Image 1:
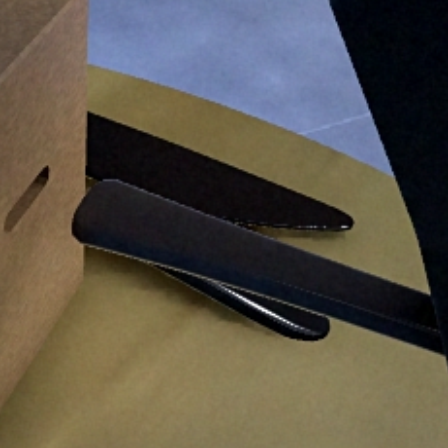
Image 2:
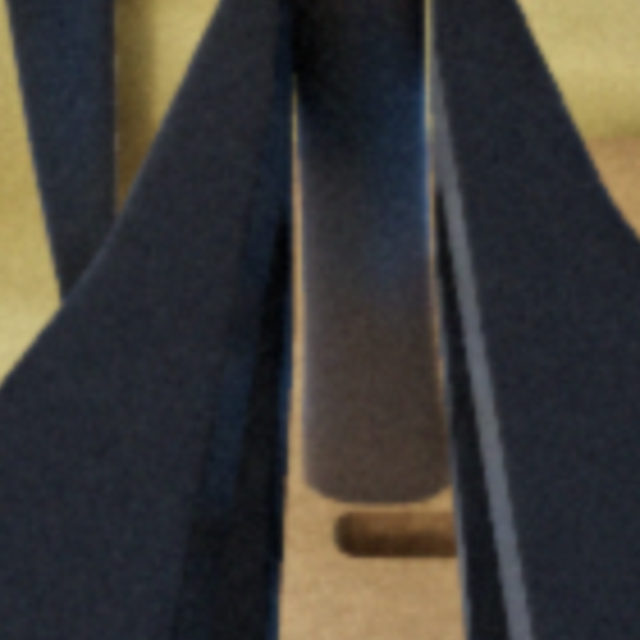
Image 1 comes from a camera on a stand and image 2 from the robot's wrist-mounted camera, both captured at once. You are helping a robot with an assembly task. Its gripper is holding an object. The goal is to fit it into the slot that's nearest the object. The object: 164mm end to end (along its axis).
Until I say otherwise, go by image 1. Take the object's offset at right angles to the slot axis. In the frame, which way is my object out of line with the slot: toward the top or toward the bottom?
top
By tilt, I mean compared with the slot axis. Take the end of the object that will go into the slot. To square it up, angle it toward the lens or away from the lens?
Toward the lens
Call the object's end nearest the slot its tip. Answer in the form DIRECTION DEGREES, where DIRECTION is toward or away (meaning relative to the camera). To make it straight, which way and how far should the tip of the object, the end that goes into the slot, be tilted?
toward 2
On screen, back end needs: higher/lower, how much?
Lower, 2°
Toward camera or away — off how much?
2.0 mm away from the camera.
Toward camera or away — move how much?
2.0 mm toward the camera.
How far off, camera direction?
2.0 mm too far from the camera.
